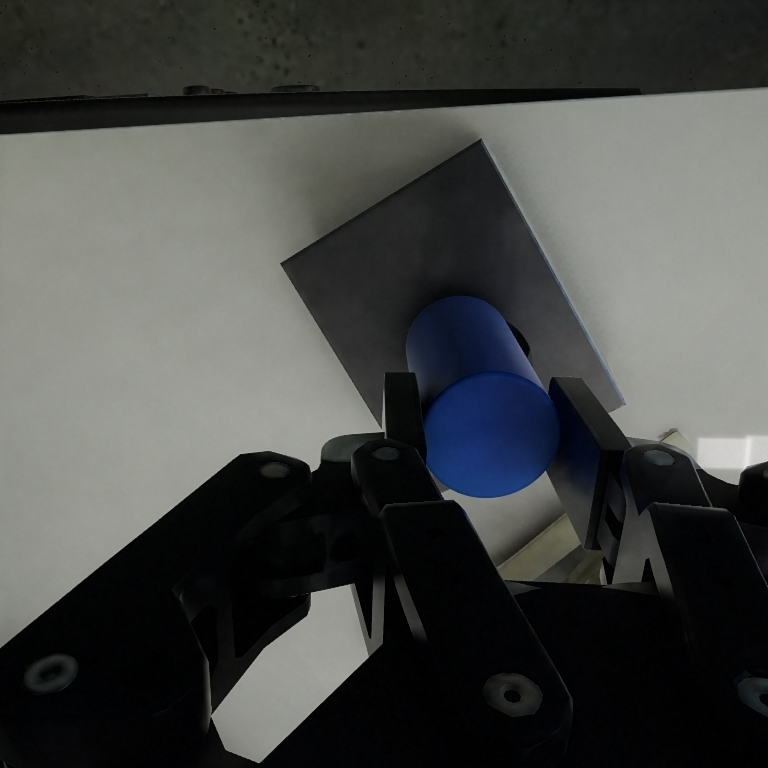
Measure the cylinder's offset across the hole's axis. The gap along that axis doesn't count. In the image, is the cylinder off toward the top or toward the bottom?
Top

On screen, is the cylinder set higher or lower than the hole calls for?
higher

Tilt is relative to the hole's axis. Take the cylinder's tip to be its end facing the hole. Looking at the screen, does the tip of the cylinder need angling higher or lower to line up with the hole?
Lower

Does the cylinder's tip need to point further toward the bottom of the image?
Yes

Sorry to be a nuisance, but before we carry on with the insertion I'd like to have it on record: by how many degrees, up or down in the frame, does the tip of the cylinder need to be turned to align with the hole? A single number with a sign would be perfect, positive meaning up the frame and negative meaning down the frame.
-5°

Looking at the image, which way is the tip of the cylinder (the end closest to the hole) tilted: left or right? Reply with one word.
left

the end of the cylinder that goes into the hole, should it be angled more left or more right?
right

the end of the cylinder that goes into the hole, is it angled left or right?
left

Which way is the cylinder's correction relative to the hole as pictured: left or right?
Right

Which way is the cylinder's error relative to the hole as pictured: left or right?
Left

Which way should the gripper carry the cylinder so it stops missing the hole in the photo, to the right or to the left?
It should carry it to the right.
